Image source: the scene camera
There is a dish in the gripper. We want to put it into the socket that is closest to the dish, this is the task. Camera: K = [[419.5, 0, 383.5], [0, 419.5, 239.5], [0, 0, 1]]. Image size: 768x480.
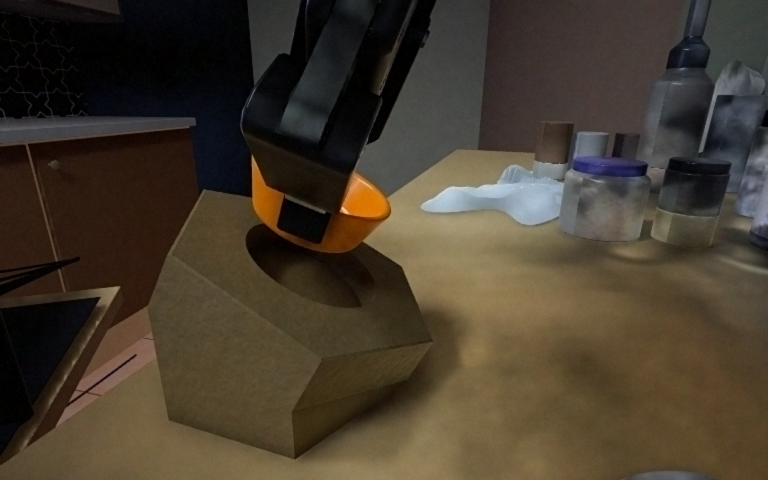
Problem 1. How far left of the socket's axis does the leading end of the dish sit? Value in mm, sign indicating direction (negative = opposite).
13.1
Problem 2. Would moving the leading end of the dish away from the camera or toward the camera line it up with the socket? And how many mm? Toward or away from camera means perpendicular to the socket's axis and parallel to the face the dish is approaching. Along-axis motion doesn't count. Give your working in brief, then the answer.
Leading end at [306, 222], socket at [314, 261]
Gap along the axis ≈ 10.6 mm
Pushed straight in, it lands at [298, 238]
Its miss has a component of 14.1 px away from the camera
Scale that way ≈ 0.79 px/mm
Offset = 14.1 / 0.79 = 17.8 mm
Answer: toward, 17.8 mm
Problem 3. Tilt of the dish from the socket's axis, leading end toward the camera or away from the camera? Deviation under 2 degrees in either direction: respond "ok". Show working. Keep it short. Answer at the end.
Leading end at [306, 222]
10 mm back along its center line: [313, 207]
If it were straight, that would be at [314, 207]
The difference has a component of 0.3 px toward the camera
At about 0.63 px/mm, that's 0.3 / 0.63 = 0.5 mm
Its rear end leans asin(0.5 / 10) = 3° that way, so its leading end points away from the camera
Answer: away
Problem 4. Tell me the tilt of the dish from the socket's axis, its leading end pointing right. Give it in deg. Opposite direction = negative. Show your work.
Leading end at [306, 222]
10 mm back along its center line: [313, 207]
If it were straight, that would be at [314, 207]
The difference has a component of 0.7 px left
At about 1.87 px/mm, that's 0.7 / 1.87 = 0.4 mm
Its rear end leans asin(0.4 / 10) = 2° that way, so its leading end points right
Answer: 2
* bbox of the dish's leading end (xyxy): [252, 193, 356, 255]
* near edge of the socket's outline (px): [299, 295]
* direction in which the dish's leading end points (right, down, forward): [-0.44, 0.81, 0.38]
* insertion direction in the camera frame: [-0.47, 0.82, 0.33]
